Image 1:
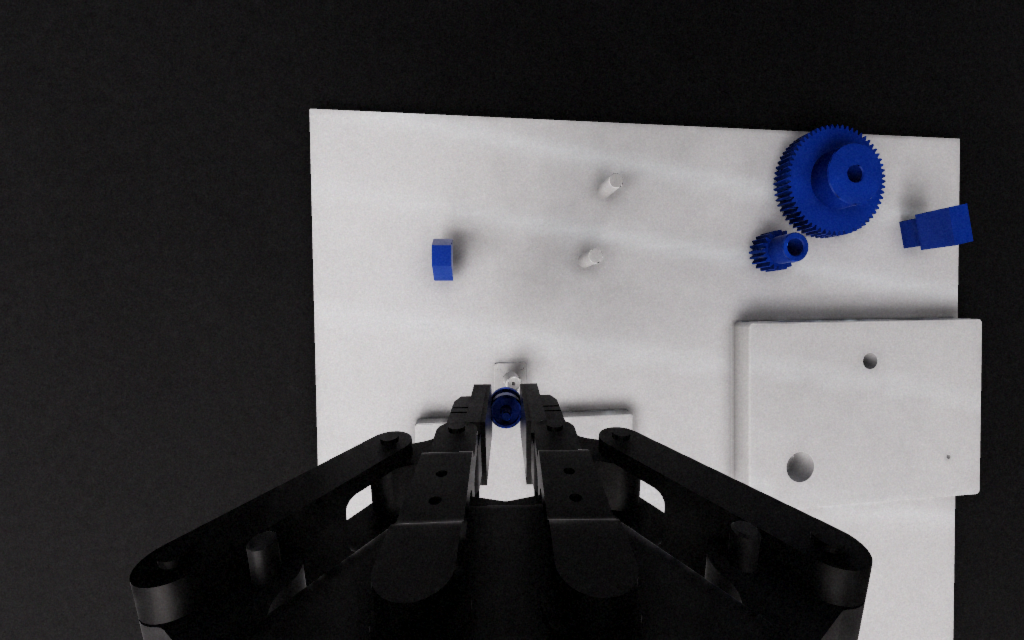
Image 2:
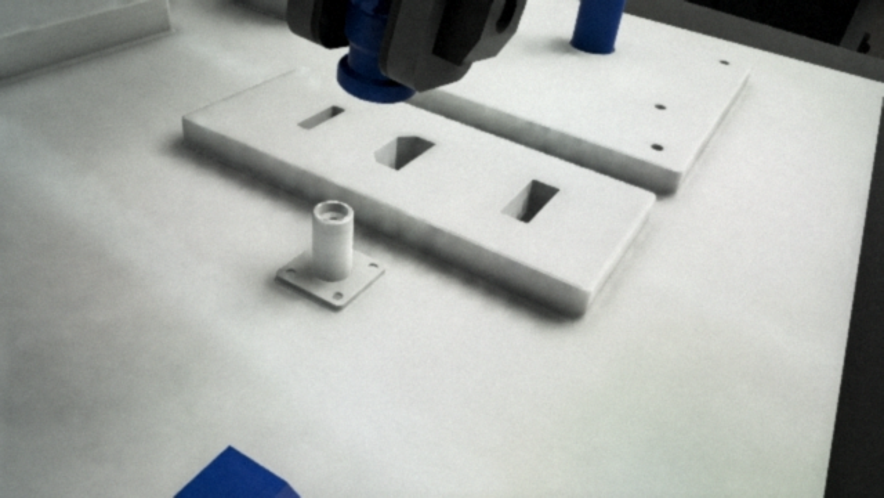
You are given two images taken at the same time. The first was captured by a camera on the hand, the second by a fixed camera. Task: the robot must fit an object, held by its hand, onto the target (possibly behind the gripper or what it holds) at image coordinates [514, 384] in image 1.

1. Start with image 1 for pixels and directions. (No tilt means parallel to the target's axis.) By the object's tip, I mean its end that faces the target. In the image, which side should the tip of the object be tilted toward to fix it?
Left
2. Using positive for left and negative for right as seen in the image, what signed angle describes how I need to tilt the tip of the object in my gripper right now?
6°
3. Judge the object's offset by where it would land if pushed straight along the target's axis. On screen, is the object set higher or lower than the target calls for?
lower
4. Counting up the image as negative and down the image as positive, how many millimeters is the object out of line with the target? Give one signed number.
+2.7 mm
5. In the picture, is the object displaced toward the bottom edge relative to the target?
Yes
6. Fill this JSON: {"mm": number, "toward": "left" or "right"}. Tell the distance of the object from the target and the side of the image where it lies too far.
{"mm": 7.0, "toward": "left"}
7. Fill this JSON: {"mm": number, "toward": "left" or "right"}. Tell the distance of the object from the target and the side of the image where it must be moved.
{"mm": 7.0, "toward": "right"}
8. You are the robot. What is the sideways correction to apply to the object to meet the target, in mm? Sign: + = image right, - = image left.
+7.0 mm
